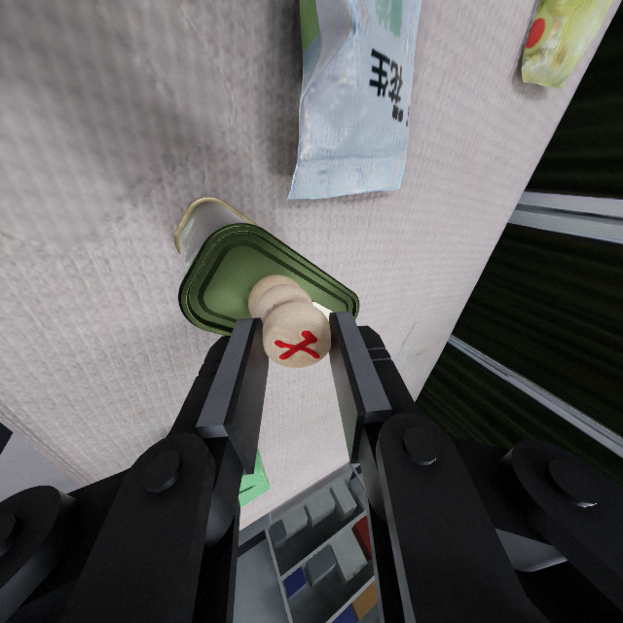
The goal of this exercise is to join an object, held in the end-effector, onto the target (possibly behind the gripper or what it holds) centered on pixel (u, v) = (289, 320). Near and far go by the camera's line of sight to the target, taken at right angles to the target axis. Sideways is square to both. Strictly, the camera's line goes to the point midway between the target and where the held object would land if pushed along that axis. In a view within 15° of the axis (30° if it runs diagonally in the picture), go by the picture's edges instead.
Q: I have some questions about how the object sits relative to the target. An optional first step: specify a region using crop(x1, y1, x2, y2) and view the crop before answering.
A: crop(230, 270, 360, 400)
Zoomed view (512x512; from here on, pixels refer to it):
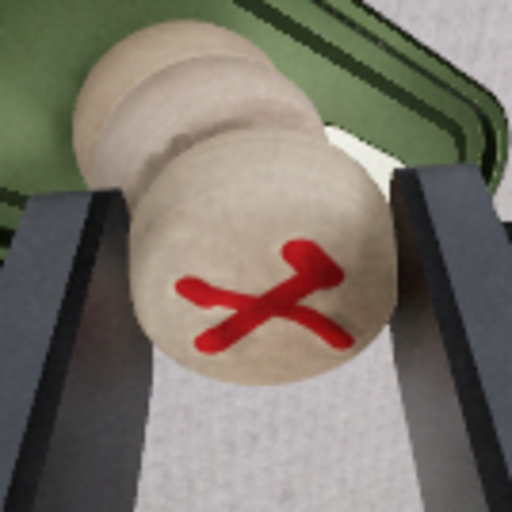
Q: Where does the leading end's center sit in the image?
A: [264, 226]
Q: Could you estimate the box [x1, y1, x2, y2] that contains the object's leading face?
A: [138, 121, 387, 317]
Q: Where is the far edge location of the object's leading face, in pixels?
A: [316, 307]
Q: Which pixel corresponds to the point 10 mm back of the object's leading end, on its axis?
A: [266, 298]
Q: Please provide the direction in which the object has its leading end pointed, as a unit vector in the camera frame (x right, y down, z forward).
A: [-0.07, -0.56, 0.83]
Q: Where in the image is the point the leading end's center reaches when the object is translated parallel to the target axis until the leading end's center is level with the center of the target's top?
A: [240, 196]
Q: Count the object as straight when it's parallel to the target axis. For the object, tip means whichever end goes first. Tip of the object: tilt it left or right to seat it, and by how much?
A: Left by 21°
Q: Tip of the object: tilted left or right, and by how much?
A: Right by 21°
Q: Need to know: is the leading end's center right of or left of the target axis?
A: Right
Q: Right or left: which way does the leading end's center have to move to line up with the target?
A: Left
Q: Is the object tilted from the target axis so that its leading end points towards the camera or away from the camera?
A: Away
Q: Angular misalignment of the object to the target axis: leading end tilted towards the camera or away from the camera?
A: Away
